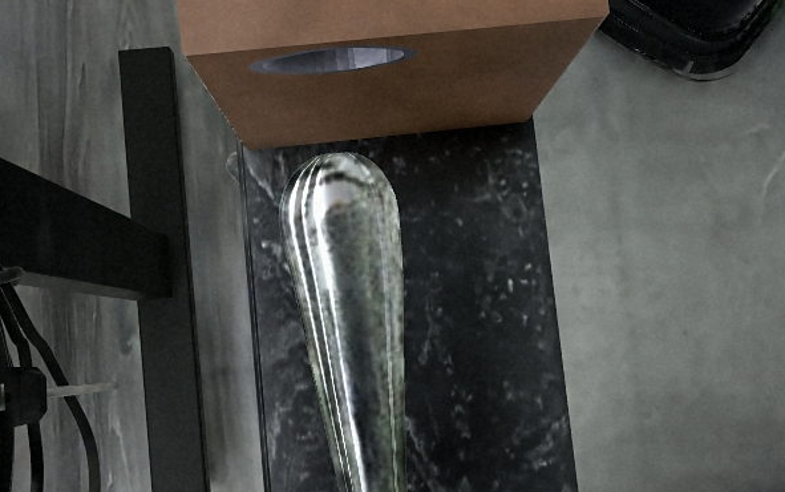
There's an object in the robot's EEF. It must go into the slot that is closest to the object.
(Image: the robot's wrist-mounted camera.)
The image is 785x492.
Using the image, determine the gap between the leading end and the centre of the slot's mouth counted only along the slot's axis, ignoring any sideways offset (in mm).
20.4
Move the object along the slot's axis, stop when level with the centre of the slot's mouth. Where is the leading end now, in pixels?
(321, 46)
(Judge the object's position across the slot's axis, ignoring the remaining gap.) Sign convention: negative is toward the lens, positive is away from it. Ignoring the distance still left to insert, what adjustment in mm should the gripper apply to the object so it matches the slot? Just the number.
7.7
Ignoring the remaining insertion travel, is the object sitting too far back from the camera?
No.
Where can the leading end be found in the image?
(333, 153)
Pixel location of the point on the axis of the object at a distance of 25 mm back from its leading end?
(348, 286)
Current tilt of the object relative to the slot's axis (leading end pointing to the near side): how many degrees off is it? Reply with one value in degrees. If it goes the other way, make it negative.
13
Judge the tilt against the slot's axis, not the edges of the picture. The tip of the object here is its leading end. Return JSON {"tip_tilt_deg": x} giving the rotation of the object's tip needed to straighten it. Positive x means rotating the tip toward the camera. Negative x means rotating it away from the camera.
{"tip_tilt_deg": -13}
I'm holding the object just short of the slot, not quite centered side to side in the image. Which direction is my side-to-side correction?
Rightward.
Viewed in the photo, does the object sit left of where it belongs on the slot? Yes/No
Yes
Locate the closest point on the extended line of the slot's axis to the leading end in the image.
(345, 161)
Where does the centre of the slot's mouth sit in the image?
(333, 60)
